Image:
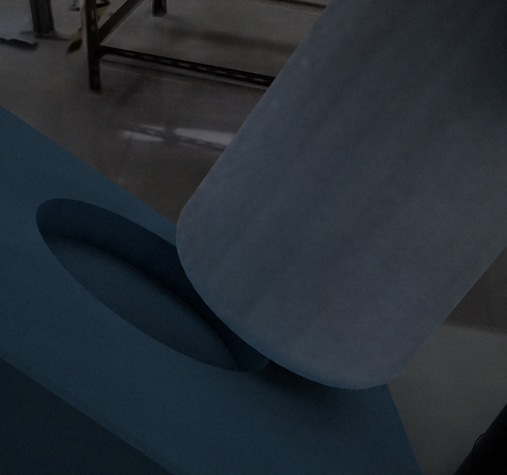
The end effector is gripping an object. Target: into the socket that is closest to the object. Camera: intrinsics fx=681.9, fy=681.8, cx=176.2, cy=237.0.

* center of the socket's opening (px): [157, 278]
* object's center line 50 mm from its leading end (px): [434, 97]
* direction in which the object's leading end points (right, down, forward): [-0.47, 0.74, 0.48]
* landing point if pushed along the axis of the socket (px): [251, 335]
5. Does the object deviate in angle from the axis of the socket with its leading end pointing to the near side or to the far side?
far side
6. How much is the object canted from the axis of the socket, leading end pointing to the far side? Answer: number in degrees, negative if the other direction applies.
14
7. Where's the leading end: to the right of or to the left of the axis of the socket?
right
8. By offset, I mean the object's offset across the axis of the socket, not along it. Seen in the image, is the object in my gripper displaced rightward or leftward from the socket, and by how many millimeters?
Rightward, 23.5 mm
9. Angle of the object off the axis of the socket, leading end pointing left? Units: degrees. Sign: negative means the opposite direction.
-1
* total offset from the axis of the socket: 24.3 mm
